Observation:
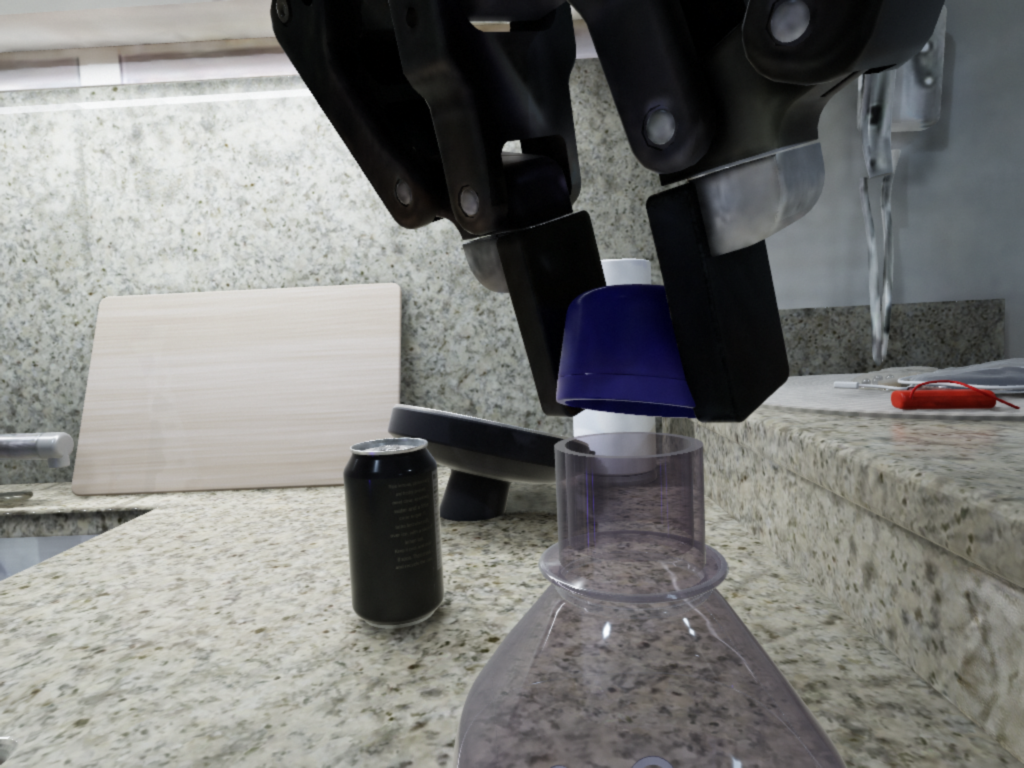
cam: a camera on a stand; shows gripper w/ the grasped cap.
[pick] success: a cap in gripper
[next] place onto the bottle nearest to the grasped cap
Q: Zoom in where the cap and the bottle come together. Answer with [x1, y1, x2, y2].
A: [460, 160, 800, 500]
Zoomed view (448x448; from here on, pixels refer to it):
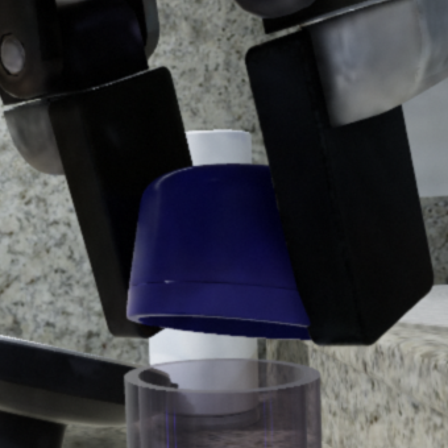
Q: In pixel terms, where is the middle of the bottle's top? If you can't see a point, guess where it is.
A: [220, 373]
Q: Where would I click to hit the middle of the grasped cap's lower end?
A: [234, 328]
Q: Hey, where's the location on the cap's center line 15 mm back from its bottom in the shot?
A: [243, 221]
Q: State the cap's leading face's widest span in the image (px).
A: 225 px
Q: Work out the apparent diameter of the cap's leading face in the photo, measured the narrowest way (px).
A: 19 px
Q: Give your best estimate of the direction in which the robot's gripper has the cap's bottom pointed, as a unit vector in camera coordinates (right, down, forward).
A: [-0.10, 0.99, -0.11]
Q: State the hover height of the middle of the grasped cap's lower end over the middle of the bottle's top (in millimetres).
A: 5.3 mm
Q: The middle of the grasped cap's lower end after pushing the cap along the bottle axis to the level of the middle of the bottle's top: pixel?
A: [236, 366]
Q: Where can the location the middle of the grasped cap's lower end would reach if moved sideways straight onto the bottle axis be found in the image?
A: [218, 333]
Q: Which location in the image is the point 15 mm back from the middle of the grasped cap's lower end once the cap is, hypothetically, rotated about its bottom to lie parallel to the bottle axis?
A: [231, 218]
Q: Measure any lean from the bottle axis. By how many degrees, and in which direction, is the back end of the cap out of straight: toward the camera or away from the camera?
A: 12°, away from the camera
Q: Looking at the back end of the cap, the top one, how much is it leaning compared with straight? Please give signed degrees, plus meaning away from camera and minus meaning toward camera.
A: +12°
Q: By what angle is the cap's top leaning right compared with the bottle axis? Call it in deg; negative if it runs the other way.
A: +6
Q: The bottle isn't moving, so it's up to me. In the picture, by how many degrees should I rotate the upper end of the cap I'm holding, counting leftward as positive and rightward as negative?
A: 6°
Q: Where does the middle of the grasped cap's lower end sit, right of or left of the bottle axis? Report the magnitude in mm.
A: right, 2.1 mm
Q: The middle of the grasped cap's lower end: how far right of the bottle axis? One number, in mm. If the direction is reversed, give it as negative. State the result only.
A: +2.1
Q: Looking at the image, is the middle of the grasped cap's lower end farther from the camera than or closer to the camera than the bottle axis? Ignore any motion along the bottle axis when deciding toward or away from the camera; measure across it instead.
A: farther
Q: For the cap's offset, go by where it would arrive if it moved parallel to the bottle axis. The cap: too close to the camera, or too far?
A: Too far
